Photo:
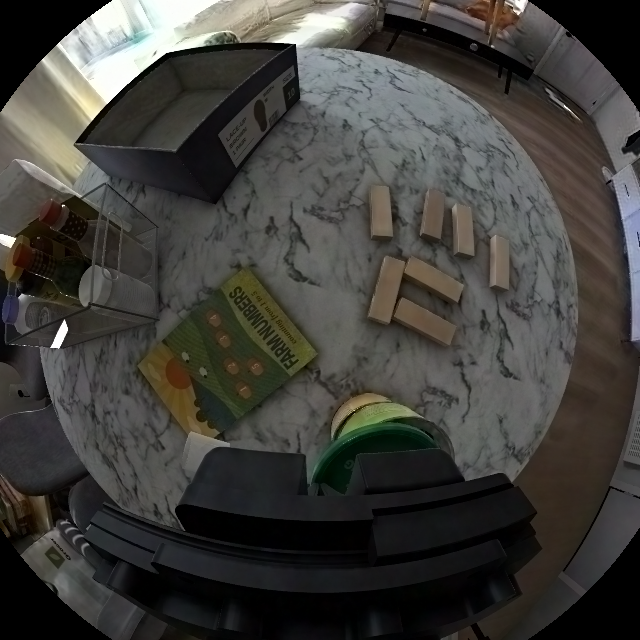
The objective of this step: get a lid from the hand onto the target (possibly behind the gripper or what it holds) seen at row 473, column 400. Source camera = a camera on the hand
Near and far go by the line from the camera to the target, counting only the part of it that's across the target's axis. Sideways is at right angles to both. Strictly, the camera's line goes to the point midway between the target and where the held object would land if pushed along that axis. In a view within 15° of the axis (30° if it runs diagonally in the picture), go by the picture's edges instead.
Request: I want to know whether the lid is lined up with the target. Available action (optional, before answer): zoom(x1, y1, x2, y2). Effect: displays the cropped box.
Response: zoom(240, 290, 530, 580)
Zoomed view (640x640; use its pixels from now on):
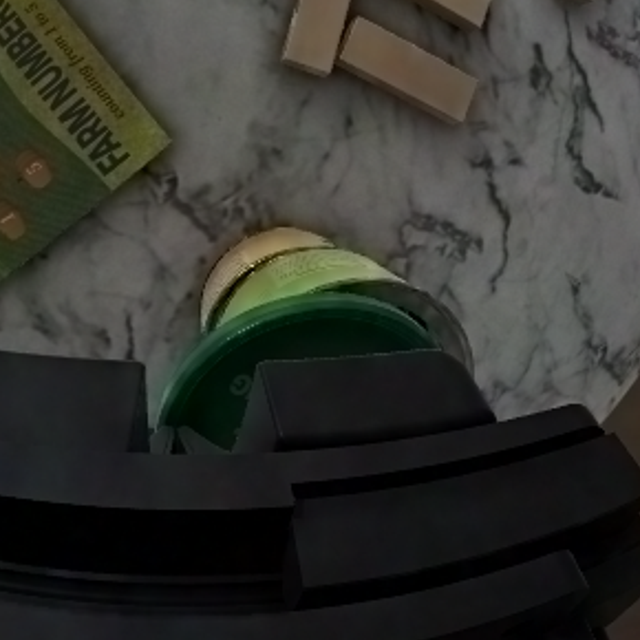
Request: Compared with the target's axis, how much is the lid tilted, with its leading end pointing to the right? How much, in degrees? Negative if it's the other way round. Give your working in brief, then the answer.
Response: Leading end at (309, 430)
10 mm back along its center line: (316, 447)
If it were straight, that would be at (316, 446)
The difference has a component of 0.0 px to the left
At about 3.69 px/mm, that's 0.0 / 3.69 = 0.0 mm
Its back end leans asin(0.0 / 10) = 0° that way
Answer: 0
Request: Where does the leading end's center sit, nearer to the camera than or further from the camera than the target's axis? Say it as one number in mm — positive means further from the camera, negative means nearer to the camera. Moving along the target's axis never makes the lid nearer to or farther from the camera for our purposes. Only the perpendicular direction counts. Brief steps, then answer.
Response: Leading end at (309, 430), target at (354, 404)
Gap along the axis ≈ 14.8 mm
Pushed straight on, it lands at (300, 409)
Its miss has a component of 20.9 px nearer to the camera
Scale that way ≈ 2.62 px/mm
Offset = 20.9 / 2.62 = 8.0 mm
Answer: -8.0
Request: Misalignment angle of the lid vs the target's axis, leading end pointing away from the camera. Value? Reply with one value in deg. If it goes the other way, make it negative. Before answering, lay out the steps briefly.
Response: Leading end at (309, 430)
10 mm back along its center line: (316, 447)
If it were straight, that would be at (316, 446)
The difference has a component of 1.5 px further from the camera
At about 2.89 px/mm, that's 1.5 / 2.89 = 0.5 mm
Its back end leans asin(0.5 / 10) = 3° that way, so its leading end points nearer to the camera
Answer: -3
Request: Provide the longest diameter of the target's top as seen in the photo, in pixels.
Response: 267 px
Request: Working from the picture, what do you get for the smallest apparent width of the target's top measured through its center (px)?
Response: 216 px
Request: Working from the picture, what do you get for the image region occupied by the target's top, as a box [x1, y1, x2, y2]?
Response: [221, 278, 472, 510]
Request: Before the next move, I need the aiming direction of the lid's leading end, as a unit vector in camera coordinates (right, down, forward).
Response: [0.00, 0.09, 1.00]
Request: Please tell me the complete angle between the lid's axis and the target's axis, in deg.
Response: 3°
